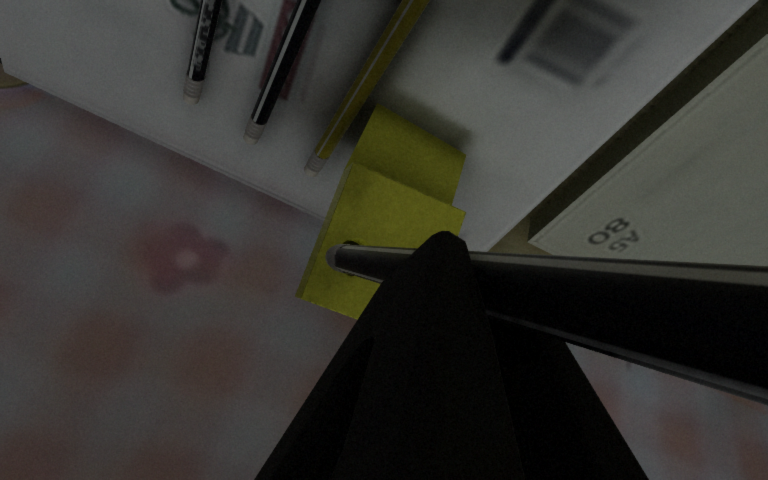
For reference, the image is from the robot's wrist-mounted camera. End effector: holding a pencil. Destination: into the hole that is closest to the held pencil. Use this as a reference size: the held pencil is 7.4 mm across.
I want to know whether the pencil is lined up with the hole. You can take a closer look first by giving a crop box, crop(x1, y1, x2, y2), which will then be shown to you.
crop(230, 140, 410, 320)
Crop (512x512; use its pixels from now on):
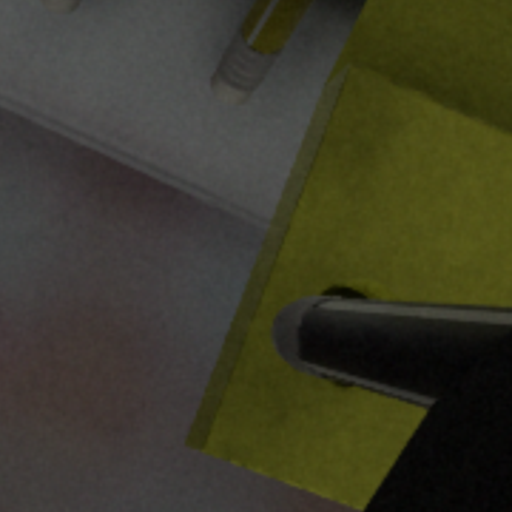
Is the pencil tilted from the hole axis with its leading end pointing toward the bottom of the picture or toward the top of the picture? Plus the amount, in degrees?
3° up
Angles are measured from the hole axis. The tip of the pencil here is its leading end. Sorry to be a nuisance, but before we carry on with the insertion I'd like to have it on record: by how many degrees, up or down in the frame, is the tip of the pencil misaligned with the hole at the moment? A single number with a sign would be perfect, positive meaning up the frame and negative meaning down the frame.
+3°
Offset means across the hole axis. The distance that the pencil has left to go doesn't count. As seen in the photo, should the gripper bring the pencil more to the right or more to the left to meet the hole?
It should bring it more to the right.
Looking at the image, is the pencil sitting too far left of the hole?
Yes
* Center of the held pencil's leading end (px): (303, 332)
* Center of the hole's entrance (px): (359, 334)
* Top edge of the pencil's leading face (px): (303, 298)
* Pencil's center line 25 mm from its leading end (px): (360, 343)
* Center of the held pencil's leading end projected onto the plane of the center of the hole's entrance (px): (281, 335)
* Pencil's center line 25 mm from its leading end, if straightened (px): (360, 324)
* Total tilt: 3°
